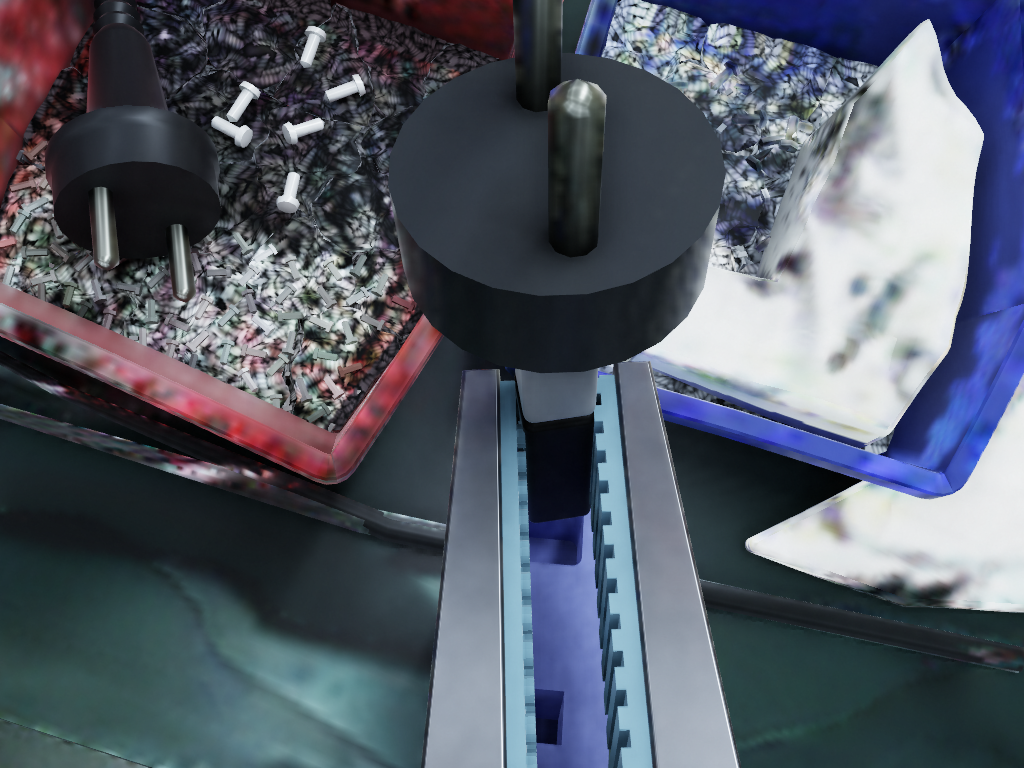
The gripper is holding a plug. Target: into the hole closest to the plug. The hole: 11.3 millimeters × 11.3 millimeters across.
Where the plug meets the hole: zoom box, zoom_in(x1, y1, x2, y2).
zoom_in(390, 290, 730, 630)
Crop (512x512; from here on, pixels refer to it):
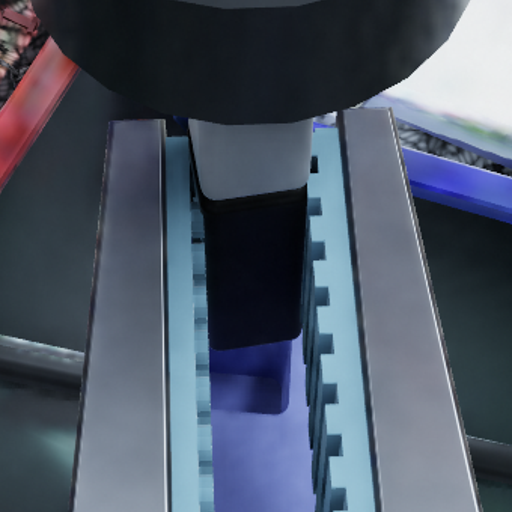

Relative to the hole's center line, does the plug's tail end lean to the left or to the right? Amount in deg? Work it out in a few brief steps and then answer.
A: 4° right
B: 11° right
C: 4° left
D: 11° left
Leading end at (247, 306)
30 mm back along its center line: (248, 141)
If it were straight, that would be at (274, 123)
The difference has a component of 22.9 px to the left
At about 11.95 px/mm, that's 22.9 / 11.95 = 1.9 mm
Its tail end leans asin(1.9 / 30) = 4° that way, so its leading end points to the right
So: C

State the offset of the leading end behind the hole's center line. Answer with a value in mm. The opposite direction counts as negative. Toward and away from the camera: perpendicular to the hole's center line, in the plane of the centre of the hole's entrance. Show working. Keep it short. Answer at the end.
Leading end at (247, 306), hole at (239, 365)
Gap along the axis ≈ 17.4 mm
Pushed straight in, it lands at (236, 389)
Its miss has a component of 24.4 px toward the viewer
Scale that way ≈ 8.14 px/mm
Offset = 24.4 / 8.14 = 3.0 mm
So: -3.0

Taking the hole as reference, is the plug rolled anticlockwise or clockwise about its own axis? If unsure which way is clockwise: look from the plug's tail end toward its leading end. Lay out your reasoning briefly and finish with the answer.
Across its leading end, its midline runs from (200, 314) to (295, 299)
Matched to the hole, that would run from (199, 304) to (296, 309)
So it's rolled about 13° anticlockwise
So: Anticlockwise

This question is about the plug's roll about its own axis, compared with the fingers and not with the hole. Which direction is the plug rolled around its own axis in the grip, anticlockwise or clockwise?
Anticlockwise

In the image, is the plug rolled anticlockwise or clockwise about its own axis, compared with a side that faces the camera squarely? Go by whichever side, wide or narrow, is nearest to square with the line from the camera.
Anticlockwise

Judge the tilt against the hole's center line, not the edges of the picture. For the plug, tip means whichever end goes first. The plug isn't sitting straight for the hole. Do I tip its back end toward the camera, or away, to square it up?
Away

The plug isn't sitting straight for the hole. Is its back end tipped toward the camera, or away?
Toward
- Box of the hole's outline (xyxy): [183, 315, 292, 416]
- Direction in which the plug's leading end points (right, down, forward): [0.03, 0.55, 0.83]
